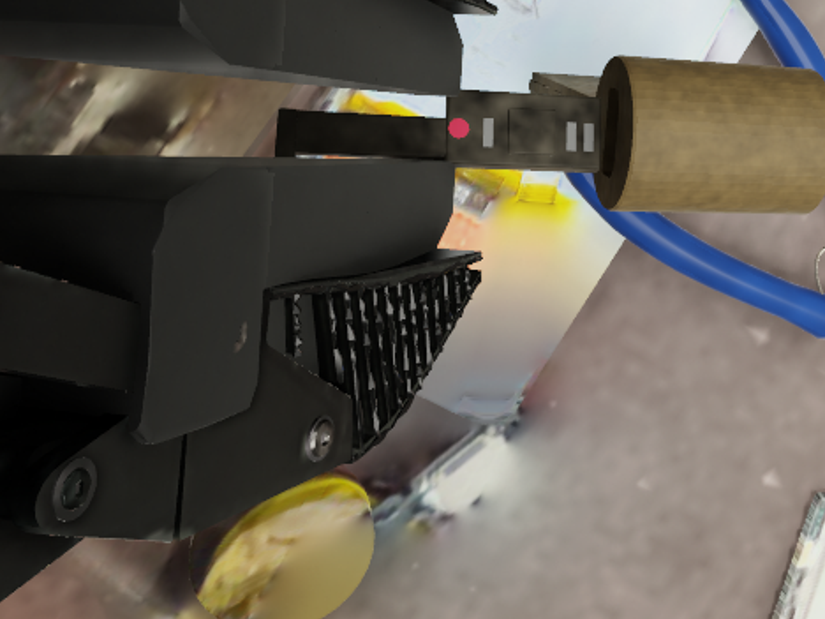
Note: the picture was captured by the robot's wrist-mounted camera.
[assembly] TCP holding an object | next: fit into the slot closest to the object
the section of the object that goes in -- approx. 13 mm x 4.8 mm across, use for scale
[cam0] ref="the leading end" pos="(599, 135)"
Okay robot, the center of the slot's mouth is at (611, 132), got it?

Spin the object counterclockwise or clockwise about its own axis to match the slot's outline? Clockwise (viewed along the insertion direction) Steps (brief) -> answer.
Across its leading end, its midline runs from (598, 171) to (599, 99)
Matched to the slot, that would run from (595, 171) to (602, 98)
So it's rolled about 23° counterclockwise
Answer: clockwise
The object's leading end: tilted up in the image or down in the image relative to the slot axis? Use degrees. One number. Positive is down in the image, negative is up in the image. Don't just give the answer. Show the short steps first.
Leading end at (599, 135)
50 mm back along its center line: (291, 119)
If it were straight, that would be at (290, 122)
The difference has a component of 2.1 px up in the image
At about 6.27 px/mm, that's 2.1 / 6.27 = 0.3 mm
Its tail end leans asin(0.3 / 50) = 0° that way
Answer: 0
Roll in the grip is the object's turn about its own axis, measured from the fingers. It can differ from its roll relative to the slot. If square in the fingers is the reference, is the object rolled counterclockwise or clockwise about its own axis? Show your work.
Across its leading end, its midline runs from (598, 171) to (599, 99)
Square in the fingers, that would run from (596, 172) to (601, 98)
So it's rolled about 14° counterclockwise
Answer: counterclockwise
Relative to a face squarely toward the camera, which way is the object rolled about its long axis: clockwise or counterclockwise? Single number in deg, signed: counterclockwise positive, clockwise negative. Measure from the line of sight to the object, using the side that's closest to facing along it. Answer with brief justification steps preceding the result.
Across its leading end, its midline runs from (598, 171) to (599, 99)
Square to the camera, that would run from (596, 172) to (601, 98)
So it's rolled about 14° counterclockwise
Answer: 14
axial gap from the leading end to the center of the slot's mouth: 2.1 mm
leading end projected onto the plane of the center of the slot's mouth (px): (610, 135)
